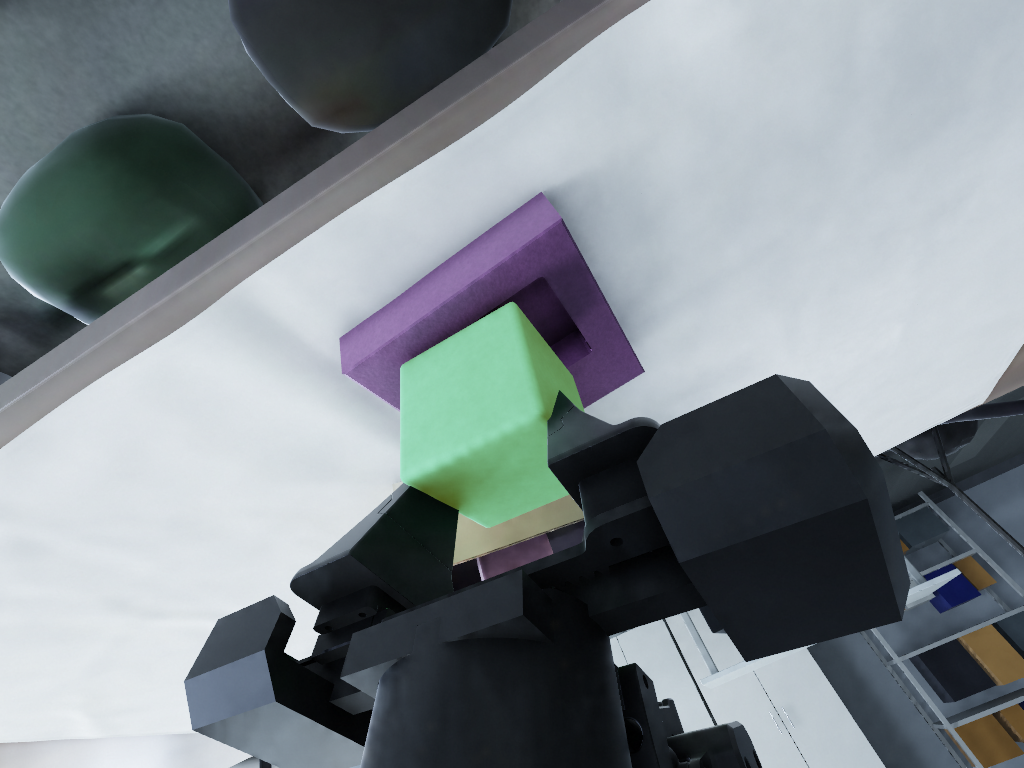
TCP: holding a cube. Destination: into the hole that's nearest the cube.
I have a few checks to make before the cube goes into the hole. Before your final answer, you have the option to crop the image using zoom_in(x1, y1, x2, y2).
zoom_in(250, 180, 660, 590)
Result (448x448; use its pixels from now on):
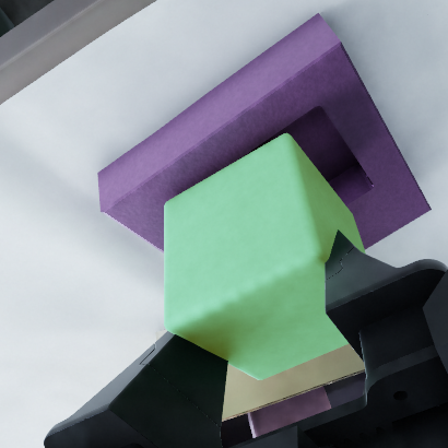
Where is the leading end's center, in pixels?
(263, 207)
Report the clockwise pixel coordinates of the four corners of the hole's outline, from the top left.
(195, 188), (319, 103), (375, 187), (270, 253)
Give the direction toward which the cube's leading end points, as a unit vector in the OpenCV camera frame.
[-0.16, -0.74, 0.66]
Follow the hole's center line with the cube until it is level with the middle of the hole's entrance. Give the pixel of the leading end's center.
(258, 196)
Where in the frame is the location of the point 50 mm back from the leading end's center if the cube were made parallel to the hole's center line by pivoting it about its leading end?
(298, 300)
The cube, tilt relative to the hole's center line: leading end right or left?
Right
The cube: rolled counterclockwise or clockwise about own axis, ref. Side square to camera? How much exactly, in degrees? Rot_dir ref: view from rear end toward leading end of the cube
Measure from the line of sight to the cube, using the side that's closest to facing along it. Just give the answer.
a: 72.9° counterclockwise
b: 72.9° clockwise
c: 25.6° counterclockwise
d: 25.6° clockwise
c
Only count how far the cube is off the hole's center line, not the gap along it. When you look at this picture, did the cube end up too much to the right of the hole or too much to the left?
left
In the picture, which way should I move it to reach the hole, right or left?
right
